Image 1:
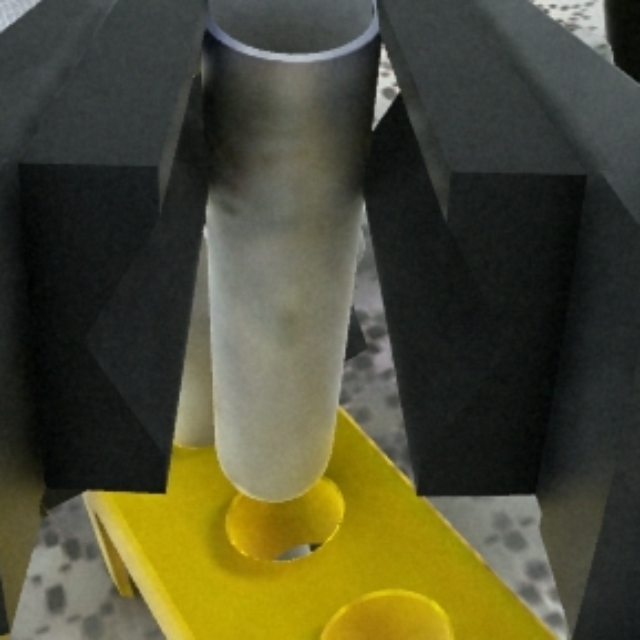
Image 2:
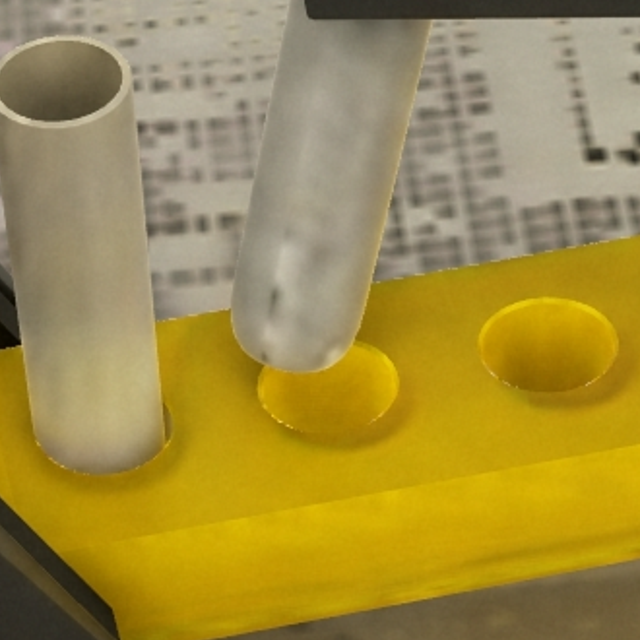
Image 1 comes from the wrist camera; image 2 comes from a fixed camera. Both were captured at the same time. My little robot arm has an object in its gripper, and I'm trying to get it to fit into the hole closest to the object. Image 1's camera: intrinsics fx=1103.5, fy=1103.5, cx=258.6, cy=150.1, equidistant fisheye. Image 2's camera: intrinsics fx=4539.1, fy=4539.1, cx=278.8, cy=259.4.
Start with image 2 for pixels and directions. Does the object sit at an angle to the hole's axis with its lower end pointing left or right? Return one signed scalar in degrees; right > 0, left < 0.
-13

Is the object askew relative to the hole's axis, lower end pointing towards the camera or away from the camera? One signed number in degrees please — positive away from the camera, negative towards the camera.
-11

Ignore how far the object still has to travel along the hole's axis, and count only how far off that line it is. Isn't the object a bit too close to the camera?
No

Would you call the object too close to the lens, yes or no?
No

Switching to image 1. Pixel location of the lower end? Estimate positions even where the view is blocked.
(272, 466)

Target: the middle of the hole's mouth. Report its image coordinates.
(284, 514)

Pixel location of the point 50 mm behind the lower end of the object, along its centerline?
(284, 211)

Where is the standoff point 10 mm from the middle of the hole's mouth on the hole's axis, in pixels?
(268, 468)

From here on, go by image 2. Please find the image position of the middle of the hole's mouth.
(328, 384)

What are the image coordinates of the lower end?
(287, 350)

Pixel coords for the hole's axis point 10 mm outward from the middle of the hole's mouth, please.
(324, 322)

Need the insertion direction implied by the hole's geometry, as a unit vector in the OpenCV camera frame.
[0.05, 0.75, 0.66]

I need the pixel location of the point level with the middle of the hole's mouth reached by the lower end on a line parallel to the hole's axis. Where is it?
(289, 381)

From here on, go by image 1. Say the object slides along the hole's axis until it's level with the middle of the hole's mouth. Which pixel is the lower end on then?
(280, 489)

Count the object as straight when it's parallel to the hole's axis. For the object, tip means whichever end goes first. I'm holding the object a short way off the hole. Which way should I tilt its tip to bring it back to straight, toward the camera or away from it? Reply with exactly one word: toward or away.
toward

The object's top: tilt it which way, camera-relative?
Away from the camera.
